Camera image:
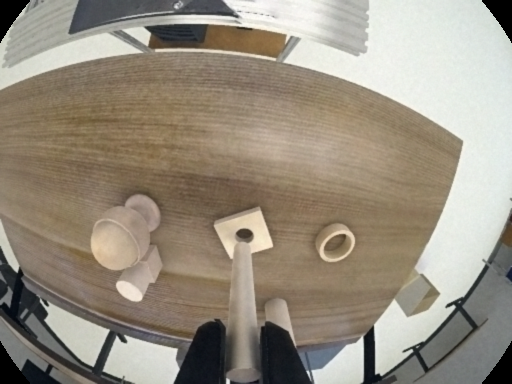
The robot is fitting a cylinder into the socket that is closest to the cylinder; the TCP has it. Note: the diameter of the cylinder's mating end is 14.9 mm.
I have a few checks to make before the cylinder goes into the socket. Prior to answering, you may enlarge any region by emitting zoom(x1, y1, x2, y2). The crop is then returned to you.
zoom(170, 210, 280, 320)
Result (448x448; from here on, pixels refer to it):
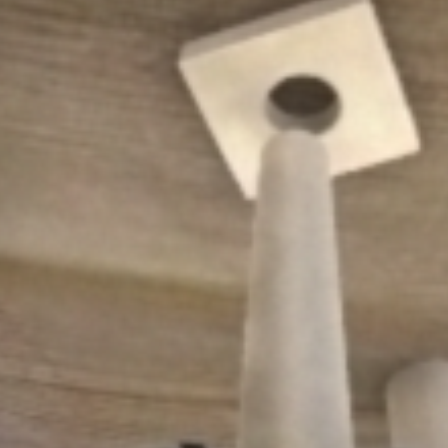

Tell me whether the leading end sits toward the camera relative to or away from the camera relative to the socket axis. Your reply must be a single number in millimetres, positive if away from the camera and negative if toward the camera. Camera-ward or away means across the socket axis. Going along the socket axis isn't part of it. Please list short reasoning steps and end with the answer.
Leading end at x=294, y=159, socket at x=302, y=107
Gap along the axis ≈ 17.5 mm
Pushed straight in, it lands at x=294, y=114
Its miss has a component of 7.2 px away from the camera
Scale that way ≈ 3.56 px/mm
Offset = 7.2 / 3.56 = 2.0 mm
So: 2.0

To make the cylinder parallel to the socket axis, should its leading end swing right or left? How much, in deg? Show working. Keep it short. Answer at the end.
Leading end at x=294, y=159
50 mm back along its center line: x=298, y=297
If it were straight, that would be at x=295, y=334
The difference has a component of 3.9 px right
At about 6.12 px/mm, that's 3.9 / 6.12 = 0.6 mm
Its tail end leans asin(0.6 / 50) = 1° that way, so its leading end points left
So: 1° right

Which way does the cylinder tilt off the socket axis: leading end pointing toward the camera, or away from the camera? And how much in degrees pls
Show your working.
If it were straight, the cylinder would be seen about 37° from end-on
It's seen about 27° from end-on
Its tail end leans 37 - 27 = 10° toward the camera, so its leading end points away from the camera
So: 10° away
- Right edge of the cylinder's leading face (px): x=328, y=159
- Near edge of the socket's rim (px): x=302, y=75
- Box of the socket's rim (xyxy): [266, 76, 340, 137]
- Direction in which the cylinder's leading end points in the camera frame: [-0.07, -0.19, 0.98]
